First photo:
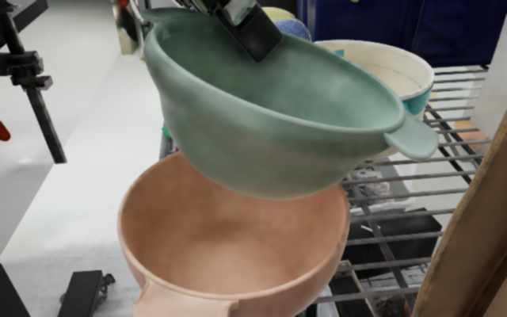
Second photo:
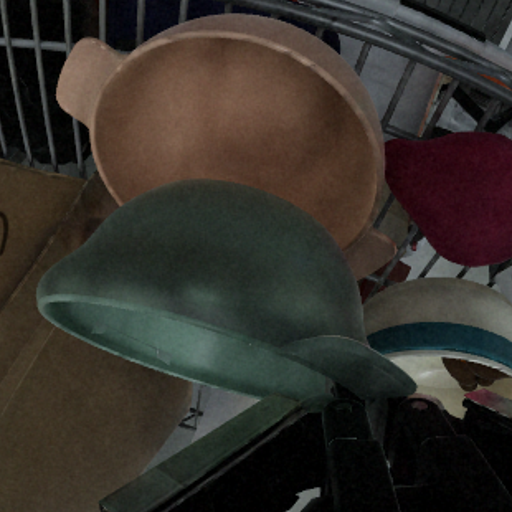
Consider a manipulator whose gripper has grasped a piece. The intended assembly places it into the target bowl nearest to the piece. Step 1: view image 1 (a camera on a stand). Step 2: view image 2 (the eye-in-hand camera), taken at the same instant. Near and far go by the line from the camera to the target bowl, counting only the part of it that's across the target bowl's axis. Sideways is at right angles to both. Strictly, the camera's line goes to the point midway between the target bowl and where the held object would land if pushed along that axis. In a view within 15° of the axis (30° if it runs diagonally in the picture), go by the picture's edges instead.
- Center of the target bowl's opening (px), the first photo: (235, 201)
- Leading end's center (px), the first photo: (251, 153)
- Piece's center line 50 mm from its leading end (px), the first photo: (282, 64)
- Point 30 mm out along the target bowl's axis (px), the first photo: (232, 154)
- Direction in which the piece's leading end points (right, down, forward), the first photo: [-0.29, 0.82, 0.50]
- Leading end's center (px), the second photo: (241, 236)
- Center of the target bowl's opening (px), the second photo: (226, 174)
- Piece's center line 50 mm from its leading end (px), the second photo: (200, 363)
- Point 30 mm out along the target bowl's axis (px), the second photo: (200, 225)
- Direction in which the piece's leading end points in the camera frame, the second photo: [0.27, -0.95, 0.18]
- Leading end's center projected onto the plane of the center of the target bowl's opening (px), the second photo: (255, 202)
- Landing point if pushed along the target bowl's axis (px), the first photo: (251, 183)
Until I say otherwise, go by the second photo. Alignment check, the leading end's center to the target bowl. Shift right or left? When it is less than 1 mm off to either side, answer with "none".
Left
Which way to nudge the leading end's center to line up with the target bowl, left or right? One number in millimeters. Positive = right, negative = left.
-15.2
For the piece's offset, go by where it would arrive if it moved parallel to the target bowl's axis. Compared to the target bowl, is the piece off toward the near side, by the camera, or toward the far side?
Toward the far side, 8.0 mm.
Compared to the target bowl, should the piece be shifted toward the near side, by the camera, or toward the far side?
Toward the near side, 8.0 mm.
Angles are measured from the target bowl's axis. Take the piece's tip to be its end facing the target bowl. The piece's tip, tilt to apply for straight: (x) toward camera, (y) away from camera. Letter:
y
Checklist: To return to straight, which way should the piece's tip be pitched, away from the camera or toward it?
The tip should be pitched 17° away from the camera.
